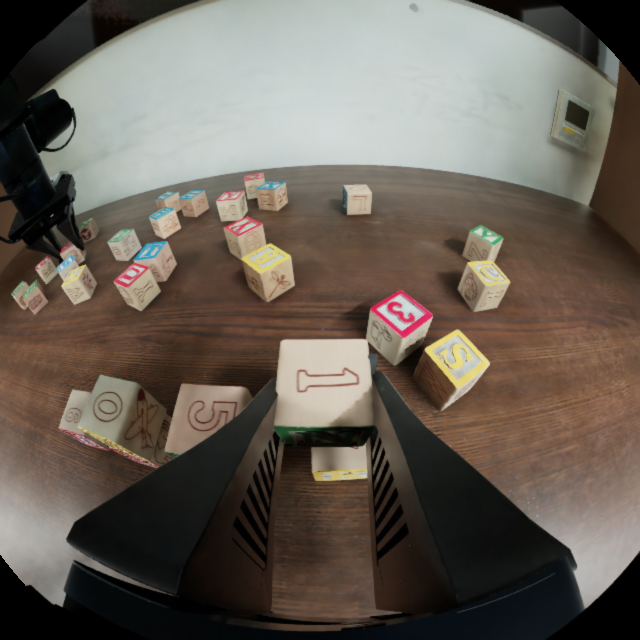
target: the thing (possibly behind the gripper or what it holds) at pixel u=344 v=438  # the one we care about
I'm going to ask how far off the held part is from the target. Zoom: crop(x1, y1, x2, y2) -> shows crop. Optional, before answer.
crop(250, 340, 430, 520)
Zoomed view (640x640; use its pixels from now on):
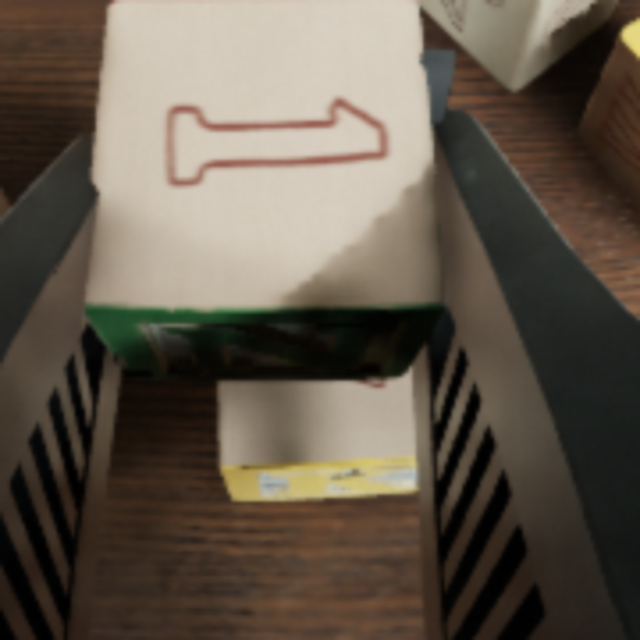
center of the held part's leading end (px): x=266, y=252
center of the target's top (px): x=337, y=351
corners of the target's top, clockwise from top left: x=216, y=248, x=441, y=237, x=467, y=455, x=219, y=470
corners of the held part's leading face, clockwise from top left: x=143, y=132, x=389, y=131, x=404, y=379, x=128, y=380
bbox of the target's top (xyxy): [216, 237, 467, 470]
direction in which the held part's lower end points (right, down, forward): [0.03, 0.61, 0.79]
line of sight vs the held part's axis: 18.6 deg
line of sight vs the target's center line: 16.9 deg
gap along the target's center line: 1.87 cm
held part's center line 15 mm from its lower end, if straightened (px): x=262, y=194
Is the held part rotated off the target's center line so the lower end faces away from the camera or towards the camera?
away
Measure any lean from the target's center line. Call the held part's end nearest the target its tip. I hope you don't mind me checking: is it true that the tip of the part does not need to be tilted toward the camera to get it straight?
No
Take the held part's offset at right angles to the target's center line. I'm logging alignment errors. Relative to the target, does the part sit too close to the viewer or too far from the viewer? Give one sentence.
It sits too far from the viewer.
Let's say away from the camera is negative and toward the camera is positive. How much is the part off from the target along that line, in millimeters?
-5.8 mm
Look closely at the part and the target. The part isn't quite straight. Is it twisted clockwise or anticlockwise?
clockwise
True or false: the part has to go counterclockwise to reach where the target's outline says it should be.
True.
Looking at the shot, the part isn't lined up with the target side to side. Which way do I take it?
Right
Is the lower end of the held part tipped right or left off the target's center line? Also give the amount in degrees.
0.9 deg left
